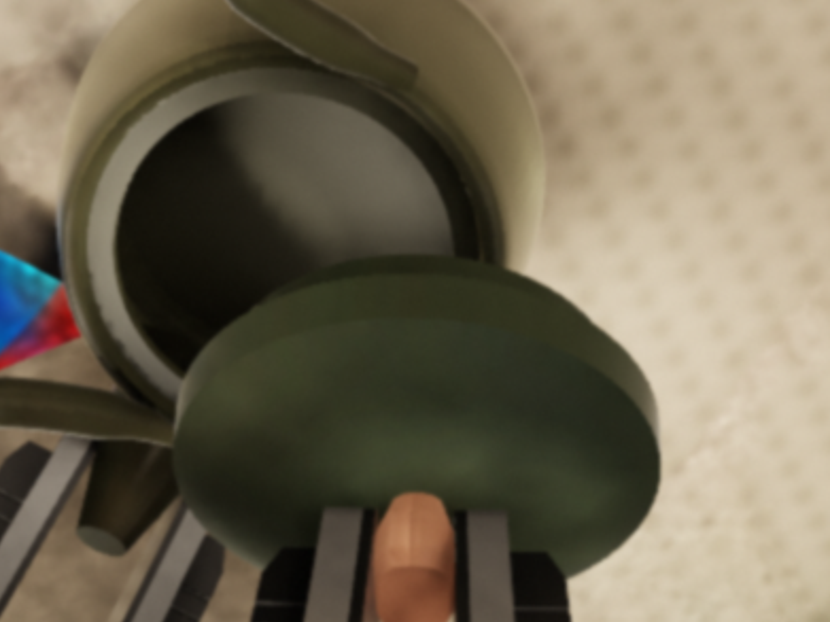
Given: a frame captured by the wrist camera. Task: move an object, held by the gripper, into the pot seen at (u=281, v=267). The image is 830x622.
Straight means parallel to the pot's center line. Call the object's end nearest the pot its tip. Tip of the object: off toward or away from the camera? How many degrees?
Toward, 26.3°
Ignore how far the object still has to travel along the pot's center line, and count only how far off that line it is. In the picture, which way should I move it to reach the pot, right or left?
left
